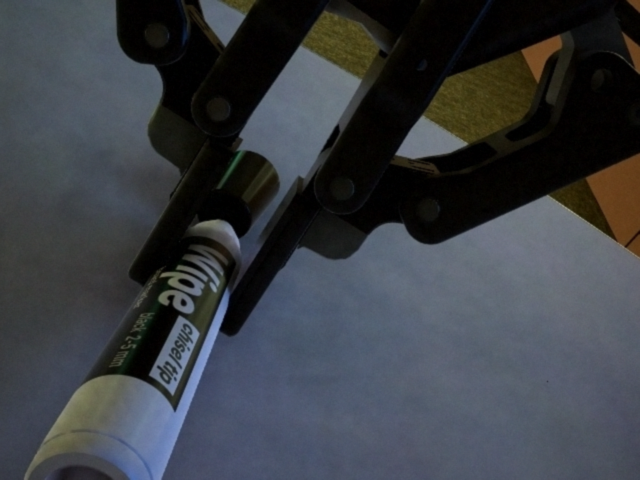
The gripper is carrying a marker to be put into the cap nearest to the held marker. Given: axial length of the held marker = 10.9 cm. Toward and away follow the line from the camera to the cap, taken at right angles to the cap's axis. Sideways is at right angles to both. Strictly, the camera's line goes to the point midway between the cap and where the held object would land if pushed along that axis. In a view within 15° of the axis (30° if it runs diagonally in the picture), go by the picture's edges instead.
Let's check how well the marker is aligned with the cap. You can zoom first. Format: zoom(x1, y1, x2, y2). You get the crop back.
zoom(130, 150, 330, 350)
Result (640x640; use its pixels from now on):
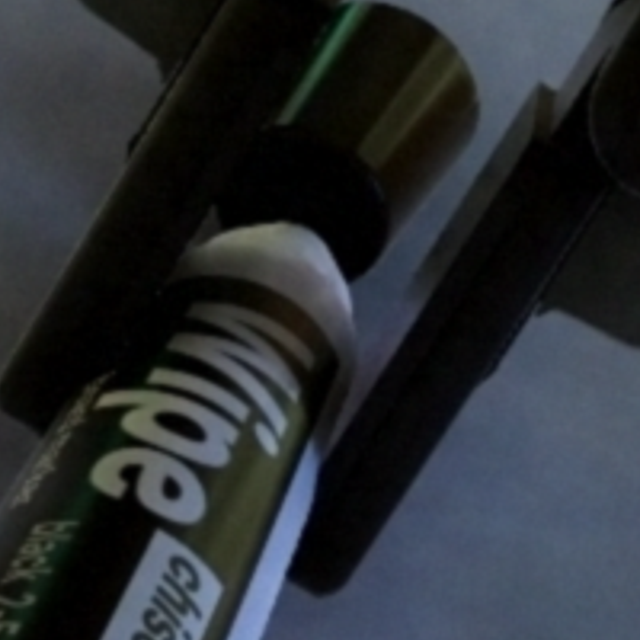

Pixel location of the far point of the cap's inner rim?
(262, 265)

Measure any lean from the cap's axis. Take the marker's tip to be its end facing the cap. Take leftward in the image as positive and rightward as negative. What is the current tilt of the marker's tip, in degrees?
3°

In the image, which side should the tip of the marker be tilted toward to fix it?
Right

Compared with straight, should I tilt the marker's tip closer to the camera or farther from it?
Closer to the camera.

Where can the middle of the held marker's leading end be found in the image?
(286, 267)

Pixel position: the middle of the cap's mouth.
(299, 211)

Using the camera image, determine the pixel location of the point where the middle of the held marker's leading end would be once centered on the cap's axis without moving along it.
(269, 255)

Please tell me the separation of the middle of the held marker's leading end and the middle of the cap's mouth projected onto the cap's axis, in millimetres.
8 mm
